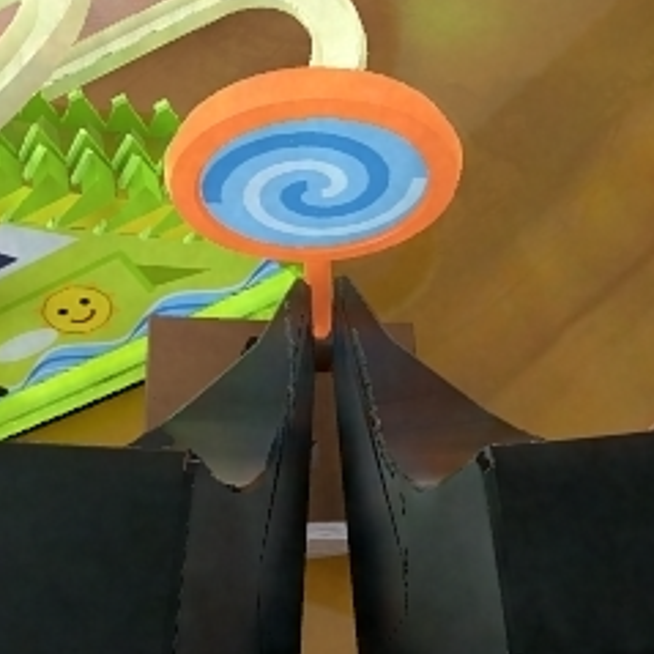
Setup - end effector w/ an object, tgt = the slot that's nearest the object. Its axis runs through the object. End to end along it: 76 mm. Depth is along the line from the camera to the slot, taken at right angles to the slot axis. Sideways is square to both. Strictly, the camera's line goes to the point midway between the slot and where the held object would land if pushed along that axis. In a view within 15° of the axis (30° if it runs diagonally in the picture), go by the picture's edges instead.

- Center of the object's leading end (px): (319, 330)
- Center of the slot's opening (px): (301, 354)
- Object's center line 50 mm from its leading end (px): (314, 193)
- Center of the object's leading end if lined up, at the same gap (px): (303, 350)
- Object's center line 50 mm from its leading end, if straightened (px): (383, 215)
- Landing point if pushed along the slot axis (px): (317, 334)

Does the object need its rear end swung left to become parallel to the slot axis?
No

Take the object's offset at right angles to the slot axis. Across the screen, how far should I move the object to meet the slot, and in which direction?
0.9 mm to the left

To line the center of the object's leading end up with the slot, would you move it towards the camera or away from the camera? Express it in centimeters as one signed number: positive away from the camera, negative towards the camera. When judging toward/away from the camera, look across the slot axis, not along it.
-0.56

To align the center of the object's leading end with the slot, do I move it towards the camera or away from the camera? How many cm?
Towards, 0.56 cm
